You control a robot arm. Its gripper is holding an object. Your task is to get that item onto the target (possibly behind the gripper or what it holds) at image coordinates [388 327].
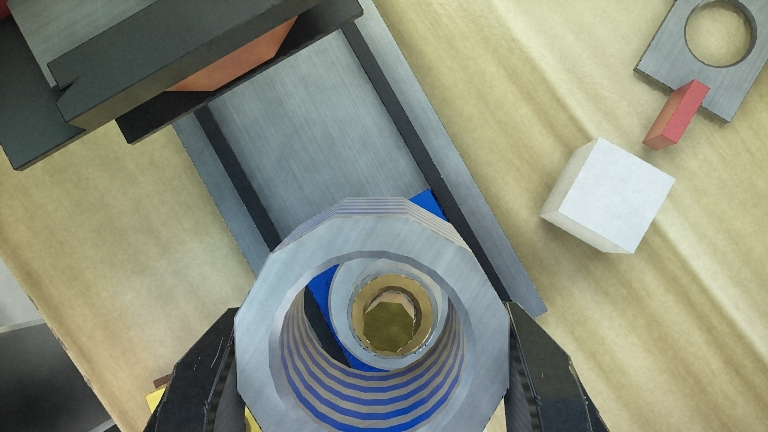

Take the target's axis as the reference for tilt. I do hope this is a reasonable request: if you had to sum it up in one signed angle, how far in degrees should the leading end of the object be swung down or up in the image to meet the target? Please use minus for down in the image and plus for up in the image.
-7°
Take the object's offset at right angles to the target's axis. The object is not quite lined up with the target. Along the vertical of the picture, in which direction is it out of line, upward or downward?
Upward
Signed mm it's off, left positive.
3 mm
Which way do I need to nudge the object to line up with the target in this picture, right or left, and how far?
Right, 3 mm
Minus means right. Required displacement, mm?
-3 mm
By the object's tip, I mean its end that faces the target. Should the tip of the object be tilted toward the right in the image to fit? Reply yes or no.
yes
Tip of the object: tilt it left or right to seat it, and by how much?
Right by 2°
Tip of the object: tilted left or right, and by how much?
Left by 2°
